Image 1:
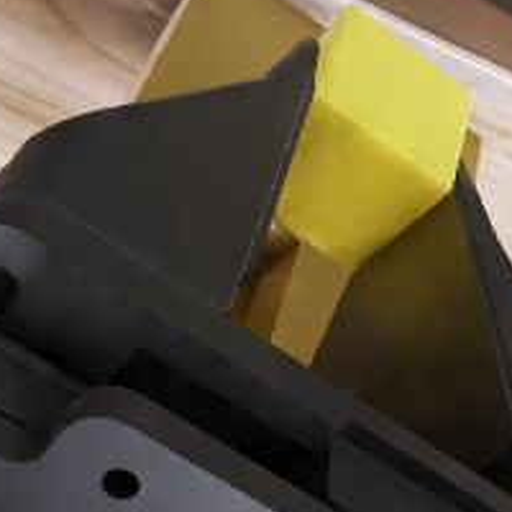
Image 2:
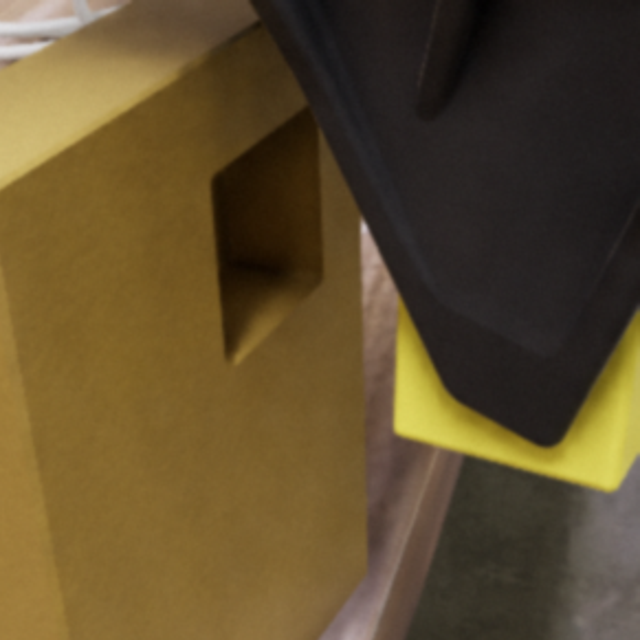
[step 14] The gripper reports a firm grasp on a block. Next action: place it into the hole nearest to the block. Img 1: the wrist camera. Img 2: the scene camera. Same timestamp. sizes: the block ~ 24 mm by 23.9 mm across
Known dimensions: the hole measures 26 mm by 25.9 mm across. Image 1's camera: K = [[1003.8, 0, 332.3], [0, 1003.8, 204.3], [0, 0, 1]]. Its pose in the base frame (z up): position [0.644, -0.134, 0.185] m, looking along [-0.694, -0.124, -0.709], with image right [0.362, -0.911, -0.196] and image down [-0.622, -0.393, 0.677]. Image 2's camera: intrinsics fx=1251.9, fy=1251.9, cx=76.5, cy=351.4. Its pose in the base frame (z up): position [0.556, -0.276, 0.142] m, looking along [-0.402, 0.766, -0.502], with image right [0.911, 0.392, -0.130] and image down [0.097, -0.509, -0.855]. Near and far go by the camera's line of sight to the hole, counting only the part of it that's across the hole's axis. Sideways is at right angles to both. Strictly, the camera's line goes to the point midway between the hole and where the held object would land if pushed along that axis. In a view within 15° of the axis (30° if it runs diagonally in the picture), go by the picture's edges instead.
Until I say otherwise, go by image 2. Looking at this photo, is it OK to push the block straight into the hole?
No. Turn the block 3° counterclockwise, as seen from its rear end. Move the block 3.7 mm up in the image and 0.8 mm away from the camera. Then push it straight in.
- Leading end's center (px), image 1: (309, 182)
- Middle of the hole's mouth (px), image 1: (221, 256)
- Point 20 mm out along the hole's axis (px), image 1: (284, 193)
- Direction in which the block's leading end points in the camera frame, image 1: [-0.56, 0.53, 0.64]
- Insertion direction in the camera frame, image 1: [-0.56, 0.52, 0.65]
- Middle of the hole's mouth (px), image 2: (272, 234)
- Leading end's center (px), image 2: (437, 297)
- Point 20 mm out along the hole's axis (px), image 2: (427, 261)
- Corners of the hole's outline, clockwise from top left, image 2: (209, 178), (317, 97), (324, 280), (226, 374)
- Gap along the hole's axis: 22.3 mm
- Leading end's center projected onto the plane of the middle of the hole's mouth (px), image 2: (263, 263)
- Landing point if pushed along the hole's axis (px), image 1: (238, 251)
